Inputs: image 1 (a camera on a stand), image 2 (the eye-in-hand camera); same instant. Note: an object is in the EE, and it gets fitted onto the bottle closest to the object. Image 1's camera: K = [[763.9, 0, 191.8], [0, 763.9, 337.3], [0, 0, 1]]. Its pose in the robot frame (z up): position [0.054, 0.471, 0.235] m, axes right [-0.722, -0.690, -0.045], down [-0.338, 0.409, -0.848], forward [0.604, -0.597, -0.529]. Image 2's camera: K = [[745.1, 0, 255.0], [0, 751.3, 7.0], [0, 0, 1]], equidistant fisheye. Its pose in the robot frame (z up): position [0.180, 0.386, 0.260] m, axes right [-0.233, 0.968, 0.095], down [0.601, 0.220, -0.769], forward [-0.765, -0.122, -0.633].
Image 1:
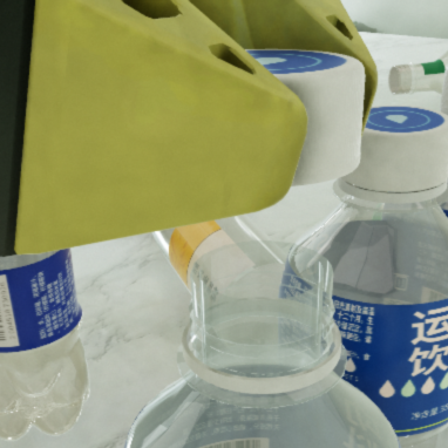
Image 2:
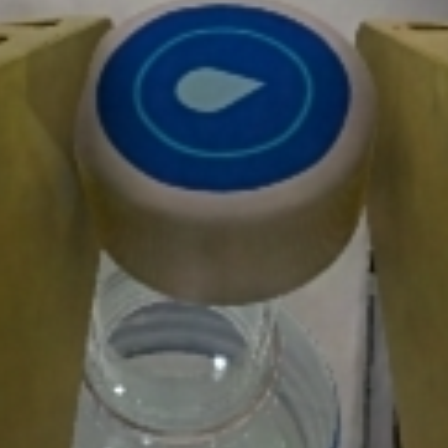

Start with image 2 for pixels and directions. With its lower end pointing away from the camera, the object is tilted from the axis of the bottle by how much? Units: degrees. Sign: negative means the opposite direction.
1
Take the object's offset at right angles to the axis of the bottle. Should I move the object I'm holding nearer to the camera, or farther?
I should move it nearer.
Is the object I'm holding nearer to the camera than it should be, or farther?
It's farther than it should be.
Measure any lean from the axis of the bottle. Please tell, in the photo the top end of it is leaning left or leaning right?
left
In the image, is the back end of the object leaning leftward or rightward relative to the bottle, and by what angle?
Leftward, 4°
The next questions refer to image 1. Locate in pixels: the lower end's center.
(262, 159)
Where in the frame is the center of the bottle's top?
(261, 270)
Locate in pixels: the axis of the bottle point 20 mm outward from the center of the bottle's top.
(261, 165)
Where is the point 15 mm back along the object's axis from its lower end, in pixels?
(265, 62)
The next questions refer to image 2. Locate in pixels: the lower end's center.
(224, 182)
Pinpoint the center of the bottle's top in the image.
(178, 297)
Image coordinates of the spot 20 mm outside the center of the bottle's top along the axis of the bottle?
(181, 212)
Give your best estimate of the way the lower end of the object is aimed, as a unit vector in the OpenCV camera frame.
[-0.02, 0.76, 0.65]
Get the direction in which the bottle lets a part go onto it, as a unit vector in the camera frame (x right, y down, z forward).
[-0.10, 0.77, 0.63]
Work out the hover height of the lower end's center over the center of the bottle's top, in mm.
22.7 mm
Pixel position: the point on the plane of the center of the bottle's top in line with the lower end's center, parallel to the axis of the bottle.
(213, 283)
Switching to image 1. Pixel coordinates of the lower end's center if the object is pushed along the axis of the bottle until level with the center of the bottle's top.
(262, 283)
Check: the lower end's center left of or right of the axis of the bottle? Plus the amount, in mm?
Right, 0.3 mm
